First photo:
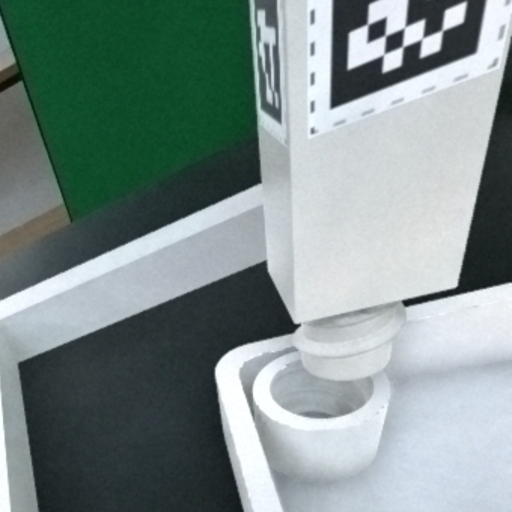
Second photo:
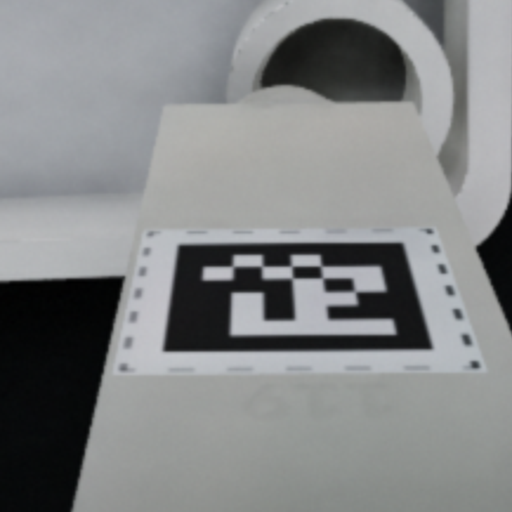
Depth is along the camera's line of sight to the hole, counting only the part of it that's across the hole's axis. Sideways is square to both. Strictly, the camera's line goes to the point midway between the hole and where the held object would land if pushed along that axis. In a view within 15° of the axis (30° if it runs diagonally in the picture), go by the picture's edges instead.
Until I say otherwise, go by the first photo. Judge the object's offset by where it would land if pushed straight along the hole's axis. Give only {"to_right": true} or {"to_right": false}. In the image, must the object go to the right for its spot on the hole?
{"to_right": false}

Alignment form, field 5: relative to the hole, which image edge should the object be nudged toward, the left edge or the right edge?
Left edge

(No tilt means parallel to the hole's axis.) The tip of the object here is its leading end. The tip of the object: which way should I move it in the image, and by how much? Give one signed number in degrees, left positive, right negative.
3°

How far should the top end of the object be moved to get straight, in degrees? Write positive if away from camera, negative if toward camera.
-5°

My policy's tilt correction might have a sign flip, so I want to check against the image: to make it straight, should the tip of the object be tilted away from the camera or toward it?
The tip should be tilted away from the camera.

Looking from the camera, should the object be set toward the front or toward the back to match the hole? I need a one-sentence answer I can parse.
It should be set toward the front.
